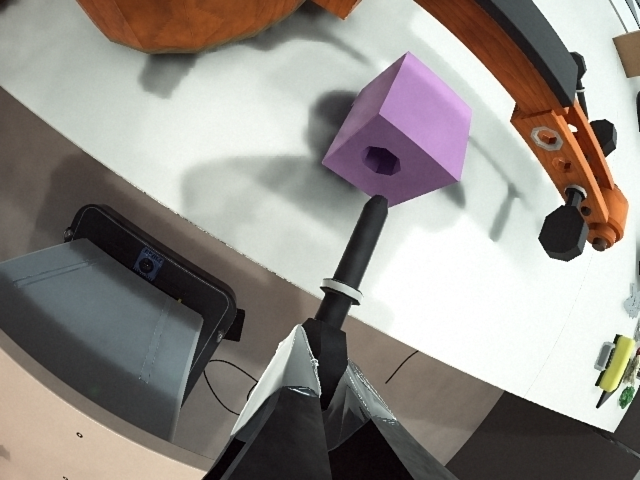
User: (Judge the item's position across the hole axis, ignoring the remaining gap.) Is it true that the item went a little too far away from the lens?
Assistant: Yes
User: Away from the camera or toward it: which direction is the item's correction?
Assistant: Toward the camera.
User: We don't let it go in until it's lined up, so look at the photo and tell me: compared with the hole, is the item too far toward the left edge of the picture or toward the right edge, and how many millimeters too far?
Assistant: Toward the right edge, 4.3 mm
